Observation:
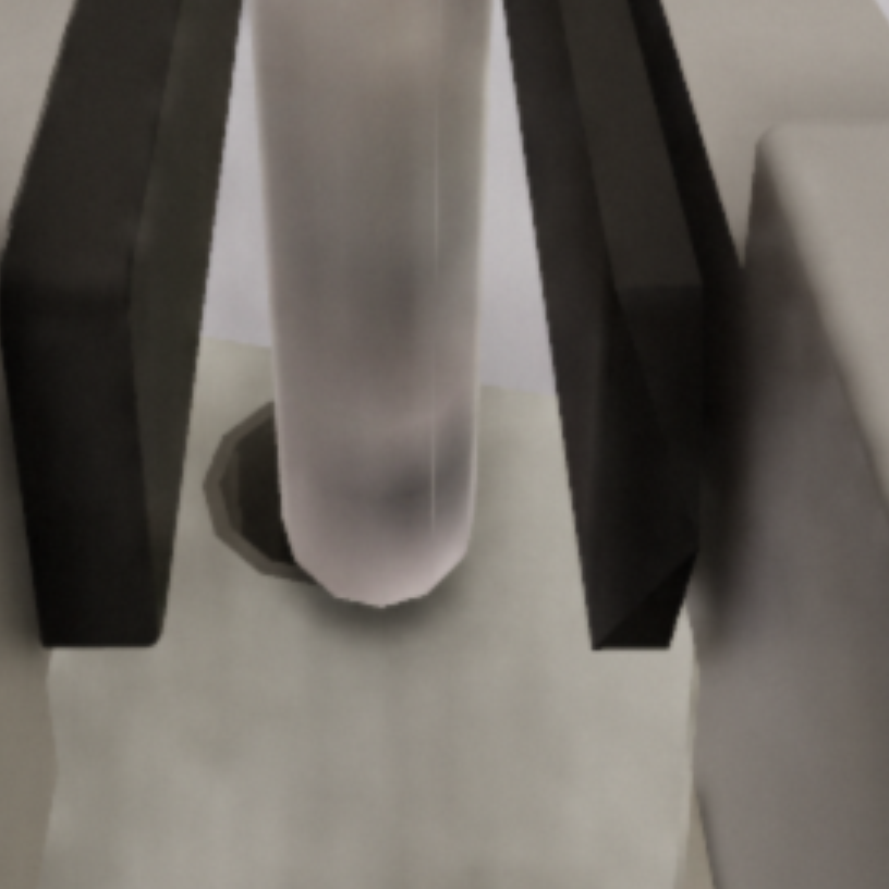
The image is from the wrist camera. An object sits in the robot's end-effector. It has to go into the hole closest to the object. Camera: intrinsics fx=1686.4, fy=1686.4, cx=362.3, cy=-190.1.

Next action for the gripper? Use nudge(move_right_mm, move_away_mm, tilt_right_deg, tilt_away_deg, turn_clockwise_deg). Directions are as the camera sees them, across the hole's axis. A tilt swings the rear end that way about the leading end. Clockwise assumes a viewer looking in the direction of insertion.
nudge(-3.3, 8.4, 0, 7, 0)
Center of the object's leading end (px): (378, 527)
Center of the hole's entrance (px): (327, 481)
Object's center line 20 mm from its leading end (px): (375, 309)
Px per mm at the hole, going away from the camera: 11.6
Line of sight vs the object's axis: 34°
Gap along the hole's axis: 5.0 mm
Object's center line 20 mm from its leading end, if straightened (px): (376, 278)
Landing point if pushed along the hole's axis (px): (379, 584)
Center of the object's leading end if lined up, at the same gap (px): (325, 427)
